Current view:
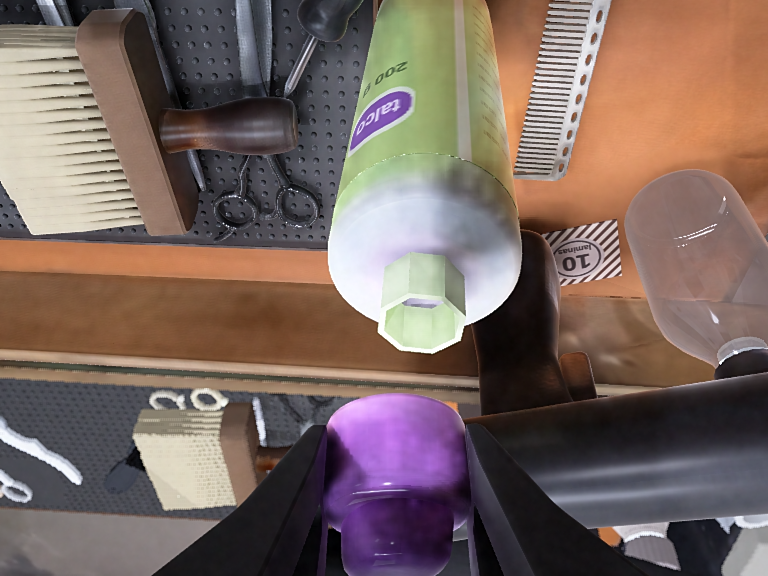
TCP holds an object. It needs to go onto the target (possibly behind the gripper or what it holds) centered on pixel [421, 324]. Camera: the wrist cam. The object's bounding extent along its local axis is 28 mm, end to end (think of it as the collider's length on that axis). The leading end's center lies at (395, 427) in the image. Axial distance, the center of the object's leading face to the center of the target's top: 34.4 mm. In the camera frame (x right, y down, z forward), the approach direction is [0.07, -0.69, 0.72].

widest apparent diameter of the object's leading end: 139 px
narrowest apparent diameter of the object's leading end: 69 px
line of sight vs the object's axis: 61 deg
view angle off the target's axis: 47 deg
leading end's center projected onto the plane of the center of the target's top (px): (403, 304)
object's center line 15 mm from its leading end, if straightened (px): (390, 498)

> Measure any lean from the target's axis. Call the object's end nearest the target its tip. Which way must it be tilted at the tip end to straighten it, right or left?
right

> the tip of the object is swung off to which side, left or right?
left

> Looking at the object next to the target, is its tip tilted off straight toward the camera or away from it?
Its tip is tilted off toward the camera.

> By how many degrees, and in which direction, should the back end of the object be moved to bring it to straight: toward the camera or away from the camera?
4°, toward the camera

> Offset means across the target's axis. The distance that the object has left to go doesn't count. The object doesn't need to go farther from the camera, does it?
Yes, it does.
